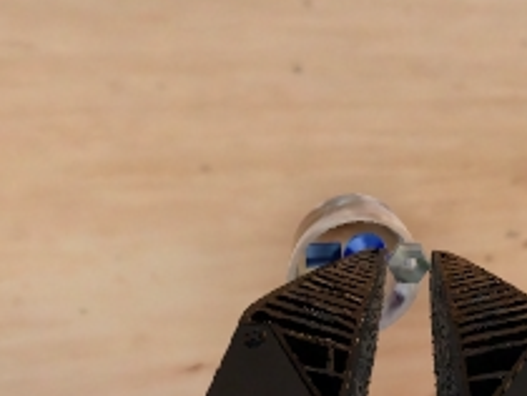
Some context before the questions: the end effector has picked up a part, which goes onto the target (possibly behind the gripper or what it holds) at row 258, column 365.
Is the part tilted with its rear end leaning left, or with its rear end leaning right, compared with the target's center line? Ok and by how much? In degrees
Unclear from this view: probably between 33° left and 5° right. I'd look again from closer, or from another side.

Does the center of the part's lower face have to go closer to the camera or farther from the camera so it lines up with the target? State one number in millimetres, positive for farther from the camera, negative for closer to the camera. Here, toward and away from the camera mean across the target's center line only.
4.5

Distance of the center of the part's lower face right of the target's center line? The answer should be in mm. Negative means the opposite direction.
13.3

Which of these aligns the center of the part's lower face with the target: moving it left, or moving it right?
left

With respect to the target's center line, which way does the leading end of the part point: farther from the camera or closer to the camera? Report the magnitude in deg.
Hard to tell from this view: somewhere between 33° closer and 6° farther. I'd look again from closer, or from another side.

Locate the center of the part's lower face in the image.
(409, 259)

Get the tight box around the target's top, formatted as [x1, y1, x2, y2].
[342, 237, 388, 279]

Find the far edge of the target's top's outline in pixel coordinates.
(372, 278)

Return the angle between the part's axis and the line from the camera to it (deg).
27°

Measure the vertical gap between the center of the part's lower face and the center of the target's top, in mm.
20.4 mm

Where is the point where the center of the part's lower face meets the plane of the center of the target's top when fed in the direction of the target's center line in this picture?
(399, 235)

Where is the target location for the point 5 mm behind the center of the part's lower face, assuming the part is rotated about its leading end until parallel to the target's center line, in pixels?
(411, 265)
